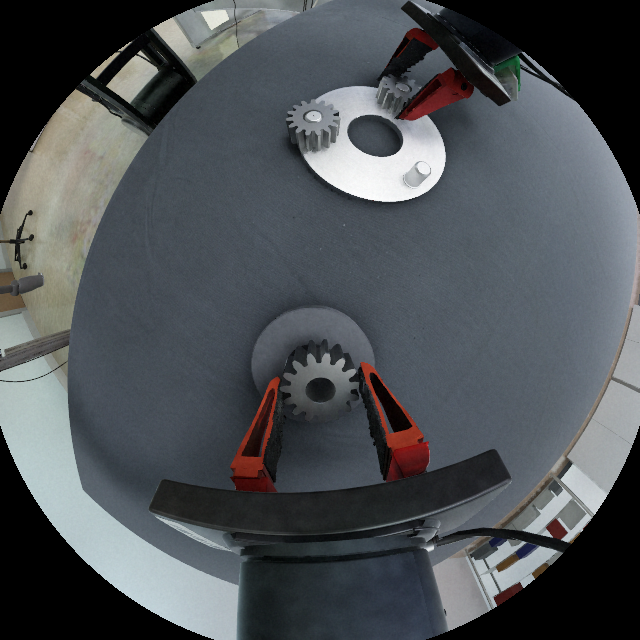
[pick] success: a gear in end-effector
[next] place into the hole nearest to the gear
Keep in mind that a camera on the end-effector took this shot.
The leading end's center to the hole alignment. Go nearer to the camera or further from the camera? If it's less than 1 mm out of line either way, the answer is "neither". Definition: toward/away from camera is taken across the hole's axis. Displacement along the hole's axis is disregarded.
Further
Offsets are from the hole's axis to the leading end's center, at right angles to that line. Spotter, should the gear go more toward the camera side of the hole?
No
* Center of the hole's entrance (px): x=312, y=371
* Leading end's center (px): x=319, y=371
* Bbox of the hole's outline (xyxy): [284, 344, 340, 395]
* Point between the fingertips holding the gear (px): x=319, y=376
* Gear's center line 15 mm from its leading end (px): x=320, y=382
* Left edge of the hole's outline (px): x=284, y=369
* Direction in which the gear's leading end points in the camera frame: [-0.02, -0.19, 0.98]
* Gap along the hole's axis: 34 mm
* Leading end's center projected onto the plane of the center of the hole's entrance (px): x=319, y=354
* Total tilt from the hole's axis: 2 degrees
